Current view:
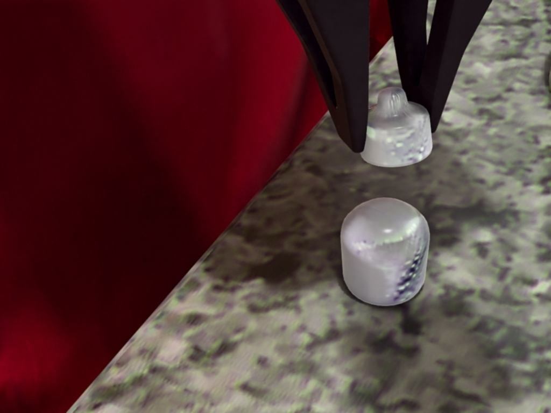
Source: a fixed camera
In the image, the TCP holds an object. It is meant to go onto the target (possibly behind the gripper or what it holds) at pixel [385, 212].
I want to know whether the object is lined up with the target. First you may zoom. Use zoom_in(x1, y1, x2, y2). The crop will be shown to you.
zoom_in(320, 70, 510, 260)
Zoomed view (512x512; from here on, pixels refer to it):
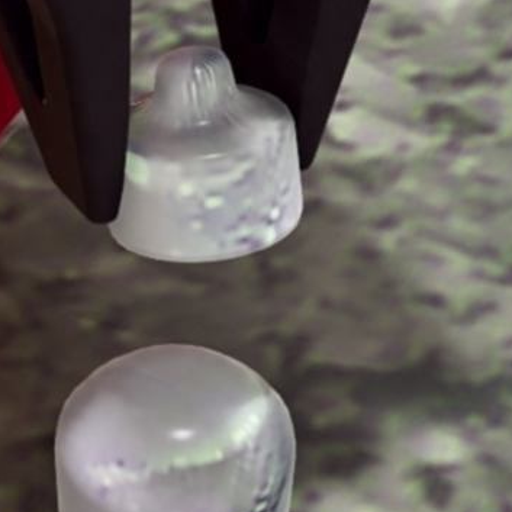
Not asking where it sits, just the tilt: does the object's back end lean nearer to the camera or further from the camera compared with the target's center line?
further
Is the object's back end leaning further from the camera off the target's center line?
yes
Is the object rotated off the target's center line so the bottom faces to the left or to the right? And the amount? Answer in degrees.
right, 6°
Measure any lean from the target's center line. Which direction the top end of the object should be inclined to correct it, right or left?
It should be inclined to the right.
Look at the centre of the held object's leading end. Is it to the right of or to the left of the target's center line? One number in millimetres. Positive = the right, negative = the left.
3
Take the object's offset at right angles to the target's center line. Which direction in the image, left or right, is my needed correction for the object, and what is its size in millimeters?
Left, 3 mm
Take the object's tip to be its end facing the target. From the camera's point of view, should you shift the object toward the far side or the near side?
The near side
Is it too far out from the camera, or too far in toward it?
Too far out from the camera, 3 mm.
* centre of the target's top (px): (176,385)
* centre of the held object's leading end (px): (205,221)
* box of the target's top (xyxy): [106, 340, 246, 432]
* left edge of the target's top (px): (105,383)
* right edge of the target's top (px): (247,387)
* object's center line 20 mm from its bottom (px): (192,64)
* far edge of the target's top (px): (177,339)
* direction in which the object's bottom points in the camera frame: [0.12, 0.87, 0.48]
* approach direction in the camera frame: [0.05, 0.75, 0.66]
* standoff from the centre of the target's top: 23 mm
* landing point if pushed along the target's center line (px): (200,369)
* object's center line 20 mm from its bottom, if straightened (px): (209,81)
